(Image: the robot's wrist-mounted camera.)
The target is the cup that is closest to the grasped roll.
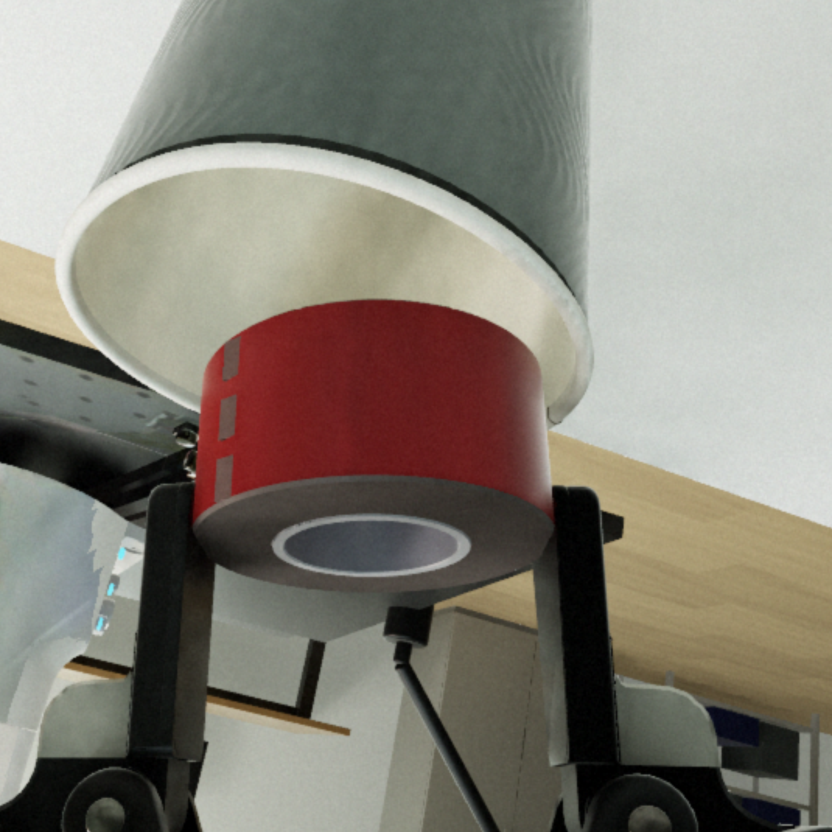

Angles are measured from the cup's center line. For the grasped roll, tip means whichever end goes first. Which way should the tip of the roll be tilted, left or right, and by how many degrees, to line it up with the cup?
Right, 11 degrees
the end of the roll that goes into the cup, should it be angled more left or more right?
right
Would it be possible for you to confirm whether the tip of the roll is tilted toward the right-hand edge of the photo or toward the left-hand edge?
It is tilted toward the left-hand edge.
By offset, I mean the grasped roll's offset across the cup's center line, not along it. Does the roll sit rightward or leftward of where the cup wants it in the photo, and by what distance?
Rightward, 10 mm
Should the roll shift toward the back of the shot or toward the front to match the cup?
Toward the back
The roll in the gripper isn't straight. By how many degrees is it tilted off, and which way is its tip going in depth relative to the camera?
3°, tip away from the camera
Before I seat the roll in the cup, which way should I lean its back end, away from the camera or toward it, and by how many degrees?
Away from the camera, by 3 degrees.
